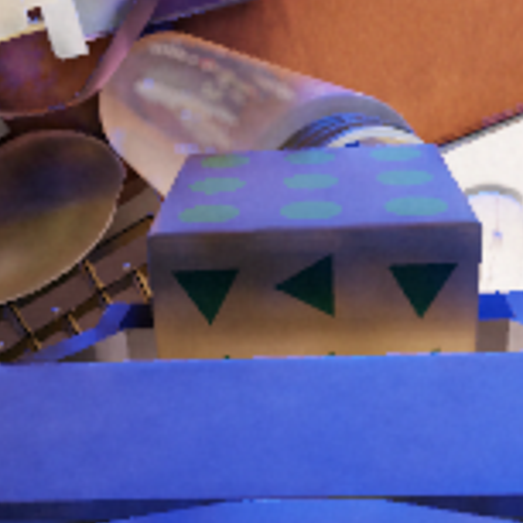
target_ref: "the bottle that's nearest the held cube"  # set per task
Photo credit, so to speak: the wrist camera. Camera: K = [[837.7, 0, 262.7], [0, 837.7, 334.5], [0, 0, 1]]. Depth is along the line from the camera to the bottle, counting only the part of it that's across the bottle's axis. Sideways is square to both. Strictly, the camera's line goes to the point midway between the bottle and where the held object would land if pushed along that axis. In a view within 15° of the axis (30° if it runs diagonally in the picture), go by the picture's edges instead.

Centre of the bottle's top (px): (370, 227)
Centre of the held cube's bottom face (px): (313, 264)
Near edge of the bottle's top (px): (300, 176)
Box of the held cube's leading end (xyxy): [185, 141, 436, 371]
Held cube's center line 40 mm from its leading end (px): (315, 337)
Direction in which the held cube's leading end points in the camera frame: [0.05, -0.44, 0.90]
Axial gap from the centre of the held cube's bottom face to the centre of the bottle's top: 22.1 mm
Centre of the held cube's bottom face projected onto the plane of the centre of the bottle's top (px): (277, 236)
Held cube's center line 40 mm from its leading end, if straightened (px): (398, 331)
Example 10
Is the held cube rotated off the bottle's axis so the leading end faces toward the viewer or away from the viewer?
Away
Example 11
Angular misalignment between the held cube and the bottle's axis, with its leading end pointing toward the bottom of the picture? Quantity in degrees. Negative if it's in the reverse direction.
-15
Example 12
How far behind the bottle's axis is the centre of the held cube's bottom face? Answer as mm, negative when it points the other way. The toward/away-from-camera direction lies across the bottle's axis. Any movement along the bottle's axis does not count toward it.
-22.7
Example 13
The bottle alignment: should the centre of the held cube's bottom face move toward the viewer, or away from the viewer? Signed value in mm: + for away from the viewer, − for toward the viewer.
22.7
